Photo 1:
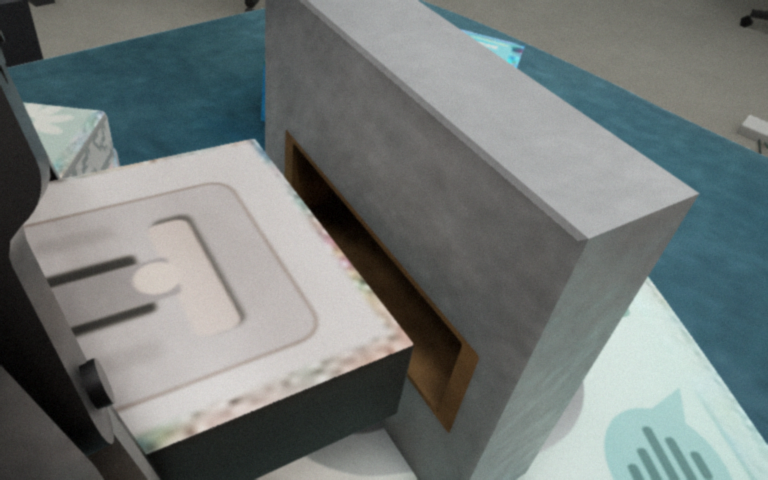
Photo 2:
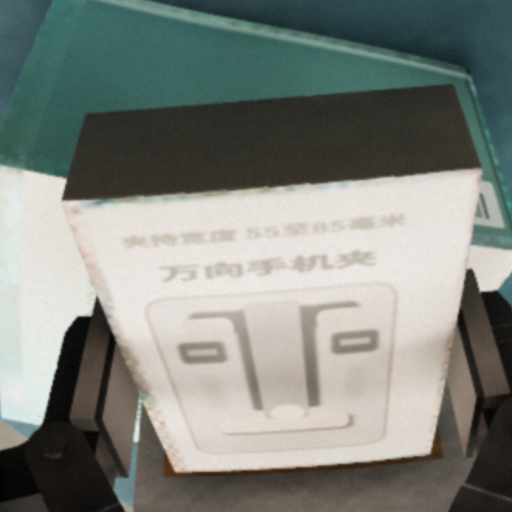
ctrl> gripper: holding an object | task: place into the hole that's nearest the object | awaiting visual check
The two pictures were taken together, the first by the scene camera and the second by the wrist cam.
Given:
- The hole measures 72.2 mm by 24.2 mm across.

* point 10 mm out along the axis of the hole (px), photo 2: (297, 416)
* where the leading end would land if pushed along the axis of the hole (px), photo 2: (302, 445)
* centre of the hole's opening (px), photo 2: (300, 430)
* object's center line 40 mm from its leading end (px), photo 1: (135, 325)
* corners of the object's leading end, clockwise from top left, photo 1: (254, 137), (416, 344), (398, 414), (257, 208)
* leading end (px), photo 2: (300, 431)
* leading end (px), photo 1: (319, 262)
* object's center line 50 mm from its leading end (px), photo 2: (282, 337)
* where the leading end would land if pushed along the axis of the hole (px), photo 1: (359, 248)
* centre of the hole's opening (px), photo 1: (358, 265)
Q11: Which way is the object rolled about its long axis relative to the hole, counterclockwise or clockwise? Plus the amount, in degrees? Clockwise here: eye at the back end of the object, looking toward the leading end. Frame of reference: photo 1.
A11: 0°
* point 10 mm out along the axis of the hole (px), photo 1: (321, 278)
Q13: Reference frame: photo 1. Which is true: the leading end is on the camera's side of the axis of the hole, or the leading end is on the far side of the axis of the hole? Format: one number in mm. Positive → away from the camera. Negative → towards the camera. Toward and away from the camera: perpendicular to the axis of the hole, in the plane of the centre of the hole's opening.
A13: -3.5
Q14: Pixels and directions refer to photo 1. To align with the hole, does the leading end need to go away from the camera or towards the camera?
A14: away
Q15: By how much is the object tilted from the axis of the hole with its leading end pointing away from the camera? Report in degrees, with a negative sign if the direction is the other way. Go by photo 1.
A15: -1
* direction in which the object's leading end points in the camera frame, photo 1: [0.84, -0.29, 0.46]
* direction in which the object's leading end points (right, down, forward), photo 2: [0.06, 0.78, 0.62]
